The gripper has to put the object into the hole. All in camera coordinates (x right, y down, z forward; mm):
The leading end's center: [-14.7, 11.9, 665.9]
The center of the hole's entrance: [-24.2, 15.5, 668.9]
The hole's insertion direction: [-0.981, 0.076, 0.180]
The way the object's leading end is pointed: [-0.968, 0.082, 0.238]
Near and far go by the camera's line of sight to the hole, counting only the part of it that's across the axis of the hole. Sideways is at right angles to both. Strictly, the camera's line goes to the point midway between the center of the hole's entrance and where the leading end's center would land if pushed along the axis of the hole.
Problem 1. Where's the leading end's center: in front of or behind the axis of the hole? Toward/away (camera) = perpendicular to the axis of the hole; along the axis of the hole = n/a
in front

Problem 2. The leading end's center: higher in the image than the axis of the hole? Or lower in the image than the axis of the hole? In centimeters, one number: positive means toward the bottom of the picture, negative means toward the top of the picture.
-0.3

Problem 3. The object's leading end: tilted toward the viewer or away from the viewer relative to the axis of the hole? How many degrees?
away, 3°
